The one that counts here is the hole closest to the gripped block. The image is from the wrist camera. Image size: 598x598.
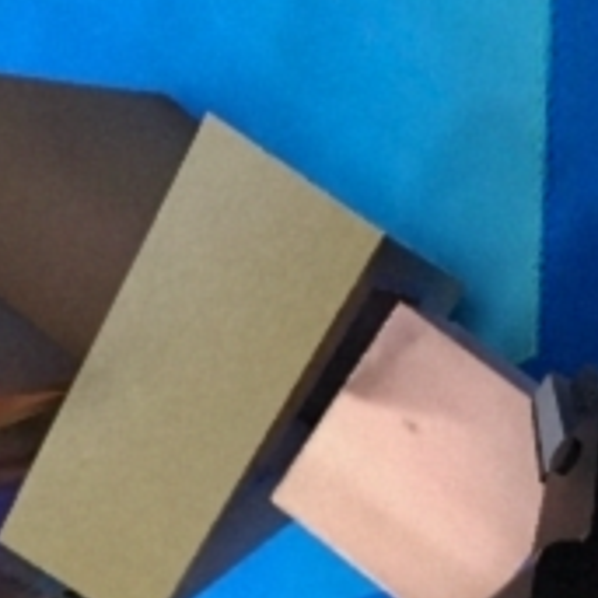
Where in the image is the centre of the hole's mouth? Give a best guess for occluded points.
[349, 380]
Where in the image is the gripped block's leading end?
[374, 398]
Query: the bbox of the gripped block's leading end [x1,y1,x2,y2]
[268, 300, 455, 500]
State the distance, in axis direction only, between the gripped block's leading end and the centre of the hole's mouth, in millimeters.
9.9
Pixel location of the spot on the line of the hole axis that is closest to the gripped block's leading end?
[381, 402]
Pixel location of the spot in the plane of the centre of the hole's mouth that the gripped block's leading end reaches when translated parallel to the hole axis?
[340, 375]
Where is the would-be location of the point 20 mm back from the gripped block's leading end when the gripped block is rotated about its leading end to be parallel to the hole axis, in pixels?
[444, 446]
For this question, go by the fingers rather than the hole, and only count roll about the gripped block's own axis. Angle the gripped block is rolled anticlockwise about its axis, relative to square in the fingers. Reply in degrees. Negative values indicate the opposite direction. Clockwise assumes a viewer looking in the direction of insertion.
-10.2
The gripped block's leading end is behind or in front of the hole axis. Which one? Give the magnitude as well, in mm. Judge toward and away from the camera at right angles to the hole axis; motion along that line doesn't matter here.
Can't tell exactly from this view: probably between 21.0 mm in front and 4.0 mm in front. I'd look again from closer, or from another side.
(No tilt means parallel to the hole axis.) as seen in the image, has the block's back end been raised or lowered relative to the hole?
it's been lowered.
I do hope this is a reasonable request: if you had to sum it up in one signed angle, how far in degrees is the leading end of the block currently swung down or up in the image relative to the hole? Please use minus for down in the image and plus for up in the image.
+3.0°
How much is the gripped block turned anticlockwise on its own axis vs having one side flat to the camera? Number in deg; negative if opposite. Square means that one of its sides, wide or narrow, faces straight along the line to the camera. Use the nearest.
14.4
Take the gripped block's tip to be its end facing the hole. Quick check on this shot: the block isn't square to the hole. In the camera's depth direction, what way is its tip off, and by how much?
Away from the camera, 5.5°
